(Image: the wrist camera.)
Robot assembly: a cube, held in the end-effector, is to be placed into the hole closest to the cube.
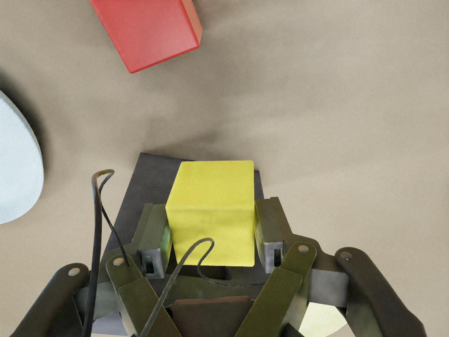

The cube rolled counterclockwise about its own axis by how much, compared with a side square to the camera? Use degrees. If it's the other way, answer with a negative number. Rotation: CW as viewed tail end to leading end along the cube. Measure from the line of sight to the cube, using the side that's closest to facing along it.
-9
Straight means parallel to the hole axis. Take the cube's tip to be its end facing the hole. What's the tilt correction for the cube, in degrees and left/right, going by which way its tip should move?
15° left
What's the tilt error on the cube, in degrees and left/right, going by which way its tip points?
15° right
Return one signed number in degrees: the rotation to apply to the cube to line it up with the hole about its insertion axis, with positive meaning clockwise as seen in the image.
-5
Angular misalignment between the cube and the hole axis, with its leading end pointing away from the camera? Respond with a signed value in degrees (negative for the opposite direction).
-1
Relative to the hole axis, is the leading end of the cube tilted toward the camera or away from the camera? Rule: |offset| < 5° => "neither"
neither
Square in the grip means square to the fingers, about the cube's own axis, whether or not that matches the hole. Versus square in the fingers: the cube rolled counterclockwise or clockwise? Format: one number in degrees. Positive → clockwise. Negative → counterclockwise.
6
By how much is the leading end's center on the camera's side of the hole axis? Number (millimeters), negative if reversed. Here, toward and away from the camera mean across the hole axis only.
-2.9
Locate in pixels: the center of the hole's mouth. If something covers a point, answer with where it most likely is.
[193, 243]
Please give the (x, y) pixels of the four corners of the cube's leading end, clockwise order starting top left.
[189, 214], [253, 214], [254, 267], [177, 266]
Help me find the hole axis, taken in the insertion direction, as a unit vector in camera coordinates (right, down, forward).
[-0.20, 0.79, 0.58]
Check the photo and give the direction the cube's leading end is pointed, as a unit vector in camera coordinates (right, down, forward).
[0.06, 0.83, 0.55]
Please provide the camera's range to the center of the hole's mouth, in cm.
22.4 cm
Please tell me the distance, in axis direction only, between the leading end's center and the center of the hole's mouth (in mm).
8.0 mm
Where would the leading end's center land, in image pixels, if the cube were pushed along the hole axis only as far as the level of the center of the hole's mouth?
[216, 246]
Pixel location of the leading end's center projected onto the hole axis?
[195, 236]
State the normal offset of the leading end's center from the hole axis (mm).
16.3 mm
